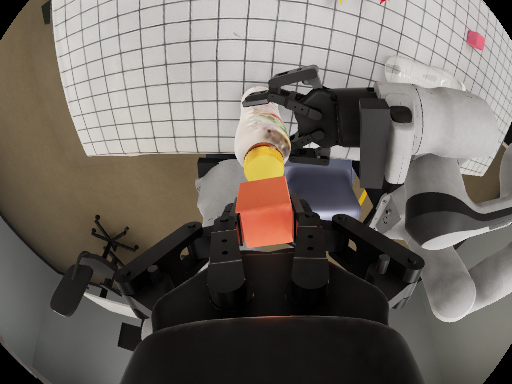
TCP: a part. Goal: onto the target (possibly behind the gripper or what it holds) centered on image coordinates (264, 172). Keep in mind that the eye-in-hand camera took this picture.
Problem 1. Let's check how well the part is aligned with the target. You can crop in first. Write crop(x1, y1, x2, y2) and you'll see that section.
crop(200, 90, 360, 250)
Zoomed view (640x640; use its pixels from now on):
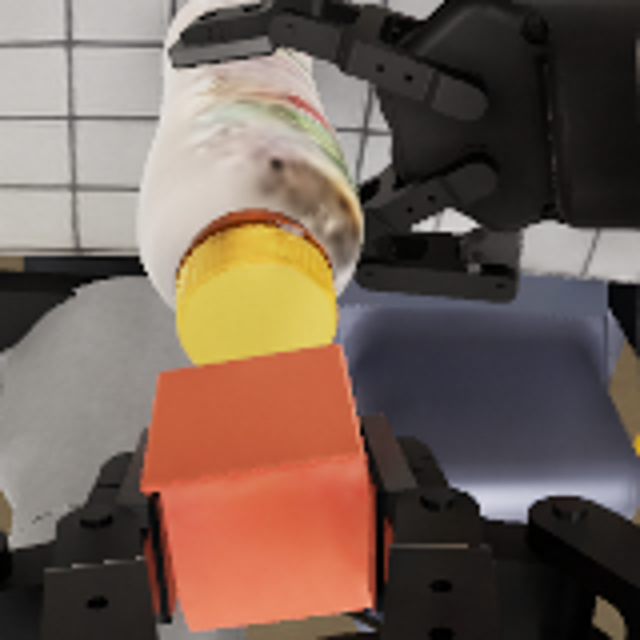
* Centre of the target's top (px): (257, 328)
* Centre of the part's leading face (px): (263, 430)
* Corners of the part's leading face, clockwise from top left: (156, 369), (341, 339), (360, 484), (196, 508)
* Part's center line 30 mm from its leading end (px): (268, 533)
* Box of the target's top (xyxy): [178, 262, 336, 387]
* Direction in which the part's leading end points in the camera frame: [0.01, -0.56, 0.83]
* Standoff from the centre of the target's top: 37.4 mm
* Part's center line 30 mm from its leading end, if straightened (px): (271, 551)
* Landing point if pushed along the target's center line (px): (256, 317)
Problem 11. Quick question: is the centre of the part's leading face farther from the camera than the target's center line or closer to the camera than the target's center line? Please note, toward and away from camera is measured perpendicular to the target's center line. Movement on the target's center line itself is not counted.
Closer
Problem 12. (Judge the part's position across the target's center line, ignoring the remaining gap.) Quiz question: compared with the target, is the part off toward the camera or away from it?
Toward it
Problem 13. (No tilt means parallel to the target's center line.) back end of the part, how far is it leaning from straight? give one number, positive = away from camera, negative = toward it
-9°
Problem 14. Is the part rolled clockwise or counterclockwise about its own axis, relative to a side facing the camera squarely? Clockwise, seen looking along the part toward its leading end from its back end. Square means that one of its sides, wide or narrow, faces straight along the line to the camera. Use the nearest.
Counterclockwise
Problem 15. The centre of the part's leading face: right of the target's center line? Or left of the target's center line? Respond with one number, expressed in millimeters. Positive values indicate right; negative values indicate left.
0.0
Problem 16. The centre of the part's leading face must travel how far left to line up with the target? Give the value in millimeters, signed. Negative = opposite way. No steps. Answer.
0.0
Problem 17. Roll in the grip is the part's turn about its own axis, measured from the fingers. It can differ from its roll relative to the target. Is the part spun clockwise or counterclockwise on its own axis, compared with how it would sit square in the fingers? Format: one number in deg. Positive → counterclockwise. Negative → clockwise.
7
